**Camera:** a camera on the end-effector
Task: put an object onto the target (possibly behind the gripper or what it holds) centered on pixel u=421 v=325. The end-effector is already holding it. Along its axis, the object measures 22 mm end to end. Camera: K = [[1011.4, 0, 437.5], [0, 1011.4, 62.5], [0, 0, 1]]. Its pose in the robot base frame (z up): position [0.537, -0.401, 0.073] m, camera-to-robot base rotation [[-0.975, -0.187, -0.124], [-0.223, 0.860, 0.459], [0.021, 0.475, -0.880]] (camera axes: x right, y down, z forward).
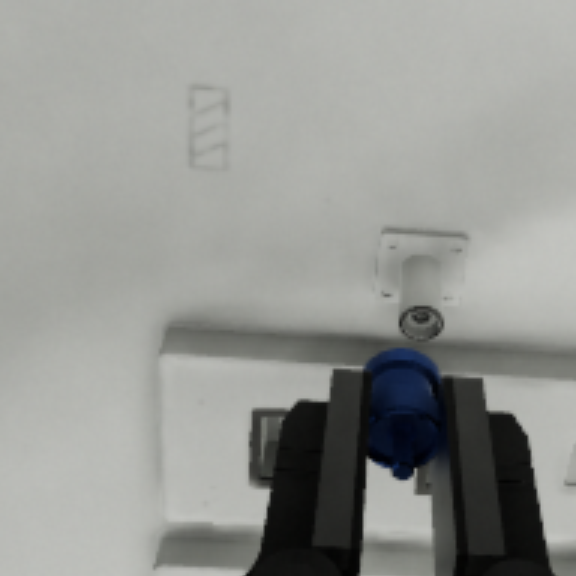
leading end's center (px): [400, 379]
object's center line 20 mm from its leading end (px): [400, 461]
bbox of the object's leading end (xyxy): [359, 346, 440, 412]
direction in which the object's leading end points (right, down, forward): [-0.04, -0.36, 0.93]
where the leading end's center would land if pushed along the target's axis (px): [401, 338]

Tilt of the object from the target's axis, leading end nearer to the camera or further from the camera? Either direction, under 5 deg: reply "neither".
further

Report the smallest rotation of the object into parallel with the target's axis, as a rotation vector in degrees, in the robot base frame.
[-7, -1, 0]

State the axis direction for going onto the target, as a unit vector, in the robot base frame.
[0.00, 0.00, -1.00]

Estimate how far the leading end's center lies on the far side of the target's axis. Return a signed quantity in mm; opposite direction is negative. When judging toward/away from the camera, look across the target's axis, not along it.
3.2

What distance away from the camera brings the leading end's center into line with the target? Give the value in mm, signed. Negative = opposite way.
-3.2

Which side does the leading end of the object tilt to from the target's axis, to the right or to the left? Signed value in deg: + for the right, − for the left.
-1

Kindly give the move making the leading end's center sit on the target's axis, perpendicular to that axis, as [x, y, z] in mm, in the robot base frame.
[-3.0, -3.9, 0.0]

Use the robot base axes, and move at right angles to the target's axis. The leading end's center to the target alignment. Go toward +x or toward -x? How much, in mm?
-x, 3.0 mm

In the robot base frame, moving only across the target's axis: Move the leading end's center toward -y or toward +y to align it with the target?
-y
